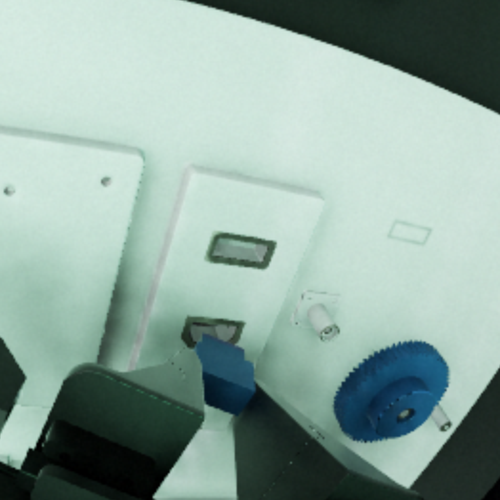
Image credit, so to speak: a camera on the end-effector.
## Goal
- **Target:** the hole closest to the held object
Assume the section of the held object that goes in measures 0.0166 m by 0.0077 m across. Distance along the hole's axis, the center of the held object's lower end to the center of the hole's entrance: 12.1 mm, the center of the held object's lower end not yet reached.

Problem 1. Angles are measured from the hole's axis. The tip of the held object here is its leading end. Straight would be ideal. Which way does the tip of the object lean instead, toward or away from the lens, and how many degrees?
Away from the lens, 13°

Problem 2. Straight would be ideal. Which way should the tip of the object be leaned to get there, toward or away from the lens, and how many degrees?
Toward the lens, 13°

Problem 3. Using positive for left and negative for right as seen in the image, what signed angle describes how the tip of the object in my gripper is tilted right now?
-11°

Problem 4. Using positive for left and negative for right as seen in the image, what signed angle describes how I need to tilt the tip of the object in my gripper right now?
11°

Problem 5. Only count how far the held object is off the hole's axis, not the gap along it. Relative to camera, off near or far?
Near

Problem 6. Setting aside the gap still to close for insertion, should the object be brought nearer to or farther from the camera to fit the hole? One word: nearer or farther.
farther

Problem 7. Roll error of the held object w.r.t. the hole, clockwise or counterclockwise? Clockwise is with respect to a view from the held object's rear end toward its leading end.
Clockwise

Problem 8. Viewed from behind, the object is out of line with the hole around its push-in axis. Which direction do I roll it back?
Counterclockwise
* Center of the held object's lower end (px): (219, 349)
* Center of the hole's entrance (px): (211, 334)
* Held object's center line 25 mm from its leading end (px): (218, 390)
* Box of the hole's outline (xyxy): [188, 322, 236, 345]
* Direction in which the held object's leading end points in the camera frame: [0.09, -0.44, 0.89]
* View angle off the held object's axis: 32°
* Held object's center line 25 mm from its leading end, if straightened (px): (236, 398)
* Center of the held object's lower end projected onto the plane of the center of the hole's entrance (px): (211, 328)
